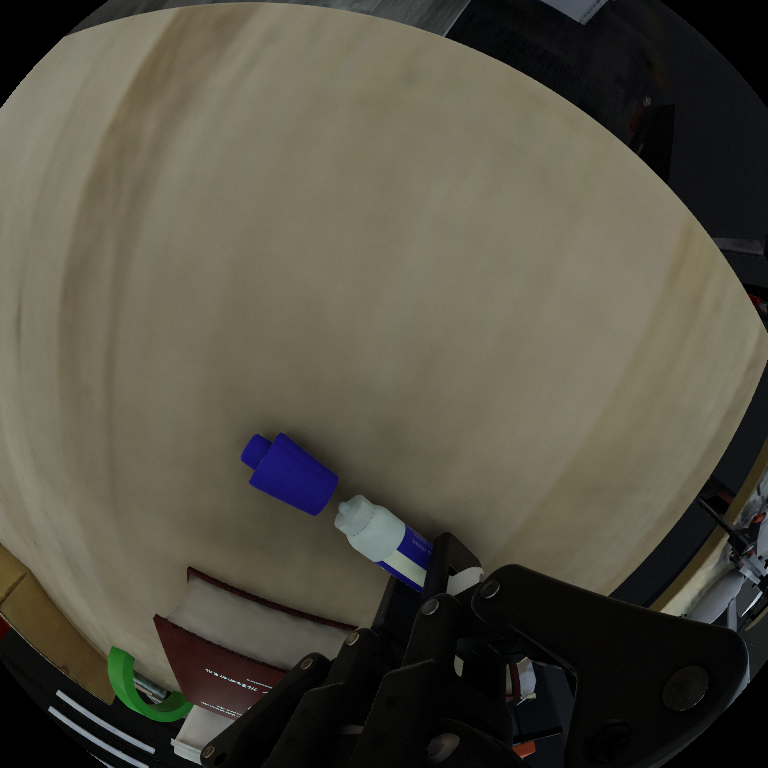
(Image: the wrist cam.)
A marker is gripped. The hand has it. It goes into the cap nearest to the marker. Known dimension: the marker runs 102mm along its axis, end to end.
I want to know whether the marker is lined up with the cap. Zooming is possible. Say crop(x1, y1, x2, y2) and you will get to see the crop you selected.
crop(270, 400, 470, 600)
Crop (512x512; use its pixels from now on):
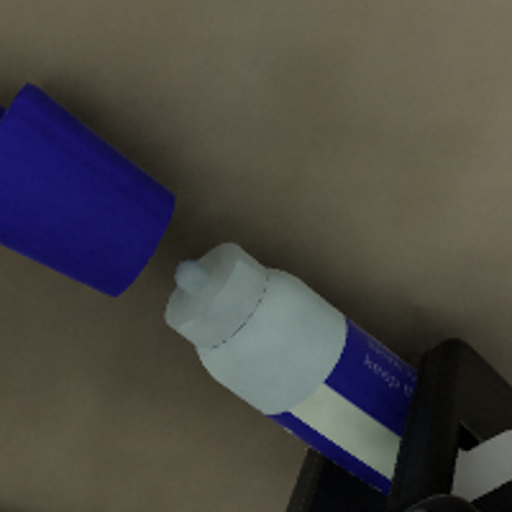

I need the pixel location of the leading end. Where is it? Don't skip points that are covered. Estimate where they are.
(179, 265)

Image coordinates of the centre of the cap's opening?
(141, 244)

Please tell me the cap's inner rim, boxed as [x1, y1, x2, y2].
[112, 197, 172, 292]

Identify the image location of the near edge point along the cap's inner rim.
(153, 251)

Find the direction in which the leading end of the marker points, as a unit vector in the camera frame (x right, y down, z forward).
[-0.69, -0.70, -0.18]

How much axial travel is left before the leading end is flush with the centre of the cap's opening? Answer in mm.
5.4 mm

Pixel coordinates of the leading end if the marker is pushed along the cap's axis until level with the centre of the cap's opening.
(141, 244)

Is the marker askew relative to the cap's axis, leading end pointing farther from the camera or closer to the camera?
closer

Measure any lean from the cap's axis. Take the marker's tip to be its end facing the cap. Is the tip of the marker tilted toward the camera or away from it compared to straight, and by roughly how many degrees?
Toward the camera, 4°

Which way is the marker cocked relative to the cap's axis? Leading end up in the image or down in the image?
up
